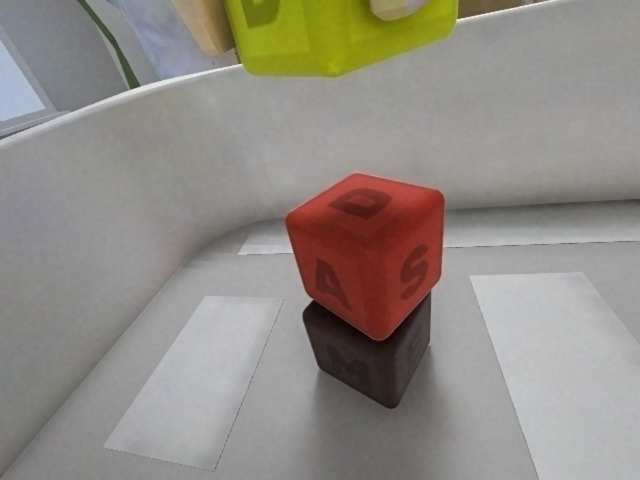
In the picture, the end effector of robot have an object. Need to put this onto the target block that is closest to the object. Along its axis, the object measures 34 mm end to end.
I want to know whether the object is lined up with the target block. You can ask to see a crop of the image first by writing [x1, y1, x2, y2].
[200, 30, 540, 370]
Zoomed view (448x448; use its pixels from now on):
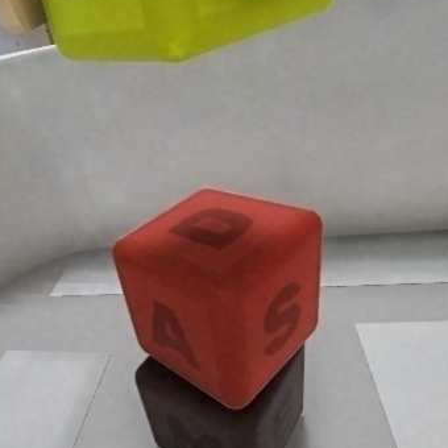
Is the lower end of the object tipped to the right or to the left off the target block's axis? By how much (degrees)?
0°
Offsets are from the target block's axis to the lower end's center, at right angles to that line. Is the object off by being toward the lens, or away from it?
Away from the lens, 1.0 mm.
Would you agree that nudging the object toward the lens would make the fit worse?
No
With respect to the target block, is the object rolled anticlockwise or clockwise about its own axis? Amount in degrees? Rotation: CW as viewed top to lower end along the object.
Clockwise, 6°
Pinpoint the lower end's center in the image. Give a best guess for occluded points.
(189, 39)
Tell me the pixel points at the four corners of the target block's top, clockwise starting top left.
(108, 241), (204, 183), (322, 208), (223, 290)
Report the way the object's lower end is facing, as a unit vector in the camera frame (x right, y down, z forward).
[0.18, 0.79, 0.59]
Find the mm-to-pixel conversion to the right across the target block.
4.8
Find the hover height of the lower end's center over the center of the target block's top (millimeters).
34.5 mm
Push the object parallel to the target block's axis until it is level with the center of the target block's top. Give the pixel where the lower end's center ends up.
(212, 222)
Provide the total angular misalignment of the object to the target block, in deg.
2°
